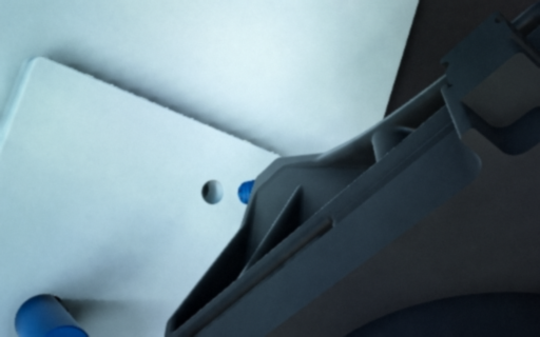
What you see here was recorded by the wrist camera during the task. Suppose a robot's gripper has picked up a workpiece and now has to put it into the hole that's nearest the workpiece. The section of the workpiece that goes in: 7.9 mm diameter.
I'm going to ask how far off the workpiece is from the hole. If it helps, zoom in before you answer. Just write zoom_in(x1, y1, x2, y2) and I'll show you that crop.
zoom_in(180, 110, 290, 220)
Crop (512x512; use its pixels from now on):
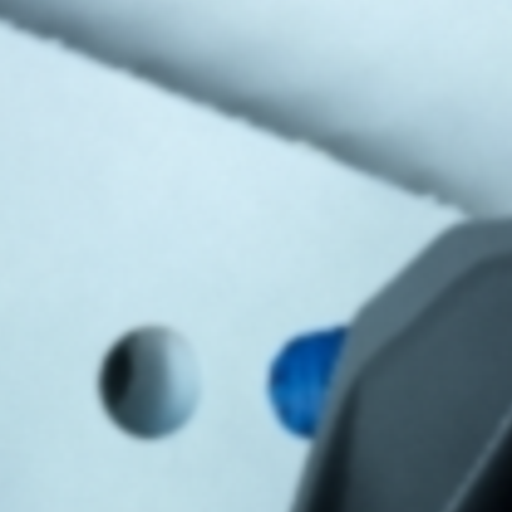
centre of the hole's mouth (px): (153, 382)
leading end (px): (310, 386)
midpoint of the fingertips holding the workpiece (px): (490, 320)
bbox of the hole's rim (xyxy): [101, 326, 204, 437]
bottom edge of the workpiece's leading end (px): (306, 439)
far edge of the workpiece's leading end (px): (354, 395)
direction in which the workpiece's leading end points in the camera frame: [-0.58, 0.14, 0.80]
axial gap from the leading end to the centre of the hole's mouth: 2.03 cm
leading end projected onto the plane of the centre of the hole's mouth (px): (192, 367)
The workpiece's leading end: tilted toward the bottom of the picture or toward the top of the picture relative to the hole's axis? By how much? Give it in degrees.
Hard to tell from this view: somewhere between 2° down and 29° down. A closer look or another angle would help.
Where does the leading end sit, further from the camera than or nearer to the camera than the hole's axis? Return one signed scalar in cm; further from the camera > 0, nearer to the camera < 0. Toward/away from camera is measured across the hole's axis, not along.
0.32
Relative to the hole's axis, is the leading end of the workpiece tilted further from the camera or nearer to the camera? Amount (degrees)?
Can't tell exactly from this view: probably between 25° nearer and 3° further. A closer look or another angle would help.
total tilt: 12°
